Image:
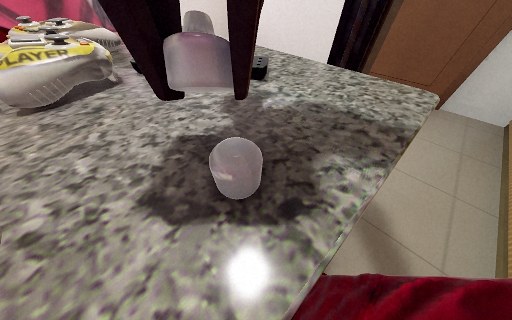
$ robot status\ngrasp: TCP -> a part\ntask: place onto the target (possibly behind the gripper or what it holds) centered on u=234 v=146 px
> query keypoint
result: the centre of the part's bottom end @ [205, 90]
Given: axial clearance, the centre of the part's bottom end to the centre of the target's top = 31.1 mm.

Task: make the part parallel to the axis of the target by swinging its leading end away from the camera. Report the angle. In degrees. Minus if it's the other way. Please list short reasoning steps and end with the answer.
If it were straight, the part would be seen about 68° from end-on
It's seen about 95° from end-on
Its rear end leans 95 - 68 = 27° away from the camera, so its leading end points toward the camera
Final answer: +27

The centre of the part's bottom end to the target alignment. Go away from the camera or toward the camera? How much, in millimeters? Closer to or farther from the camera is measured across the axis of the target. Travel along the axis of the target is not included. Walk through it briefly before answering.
Leading end at [205, 90], target at [234, 146]
Gap along the axis ≈ 31.1 mm
Pushed straight on, it lands at [219, 153]
Its miss has a component of 5.0 px toward the camera
Scale that way ≈ 1.35 px/mm
Offset = 5.0 / 1.35 = 3.7 mm
Final answer: away, 3.7 mm

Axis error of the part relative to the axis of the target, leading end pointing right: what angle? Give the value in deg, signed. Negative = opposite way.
-5

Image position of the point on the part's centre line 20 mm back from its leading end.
[197, 19]

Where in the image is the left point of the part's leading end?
[170, 90]

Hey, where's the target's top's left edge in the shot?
[217, 148]

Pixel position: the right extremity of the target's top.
[250, 143]

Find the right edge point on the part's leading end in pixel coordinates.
[238, 90]

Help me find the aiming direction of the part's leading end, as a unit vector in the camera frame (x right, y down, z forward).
[0.02, 0.94, 0.33]

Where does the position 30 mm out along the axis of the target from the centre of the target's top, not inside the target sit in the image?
[227, 86]

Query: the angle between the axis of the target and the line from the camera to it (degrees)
49 deg

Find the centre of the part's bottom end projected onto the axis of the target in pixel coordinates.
[226, 84]

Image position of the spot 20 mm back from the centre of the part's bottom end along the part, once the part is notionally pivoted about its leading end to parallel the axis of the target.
[188, 12]
